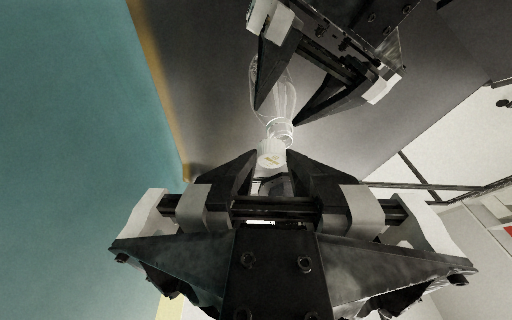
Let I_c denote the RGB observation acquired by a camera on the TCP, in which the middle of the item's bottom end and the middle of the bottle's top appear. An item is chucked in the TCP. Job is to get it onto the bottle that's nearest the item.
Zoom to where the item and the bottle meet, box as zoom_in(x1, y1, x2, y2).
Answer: zoom_in(220, 80, 320, 180)
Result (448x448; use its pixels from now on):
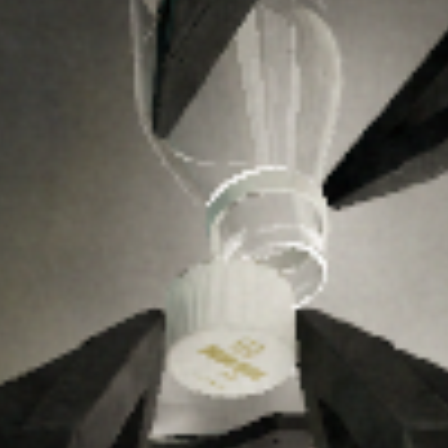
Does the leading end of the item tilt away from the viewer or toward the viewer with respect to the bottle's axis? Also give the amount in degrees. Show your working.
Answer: If it were straight, the item would be seen about 47° from end-on
It's seen about 51° from end-on
Its tail end leans 51 - 47 = 4° away from the viewer, so its leading end points toward the viewer
So: toward, 4°
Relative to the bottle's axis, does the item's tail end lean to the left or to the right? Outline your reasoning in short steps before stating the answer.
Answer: Leading end at [229, 300]
10 mm back along its center line: [229, 334]
If it were straight, that would be at [234, 332]
The difference has a component of 4.7 px to the left
At about 4.36 px/mm, that's 4.7 / 4.36 = 1.1 mm
Its tail end leans asin(1.1 / 10) = 6° that way, so its leading end points to the right
So: left
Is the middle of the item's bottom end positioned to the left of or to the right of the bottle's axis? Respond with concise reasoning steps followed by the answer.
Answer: Leading end at [229, 300], bottle at [277, 279]
Gap along the axis ≈ 5.0 mm
Pushed straight on, it lands at [227, 285]
Its miss has a component of 50.0 px to the left
Scale that way ≈ 4.17 px/mm
Offset = 50.0 / 4.17 = 12.0 mm
So: left
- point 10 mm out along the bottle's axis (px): [283, 310]
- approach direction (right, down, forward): [-0.04, -0.78, 0.62]
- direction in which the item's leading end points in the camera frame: [0.05, -0.83, 0.56]
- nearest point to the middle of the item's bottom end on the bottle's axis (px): [280, 294]
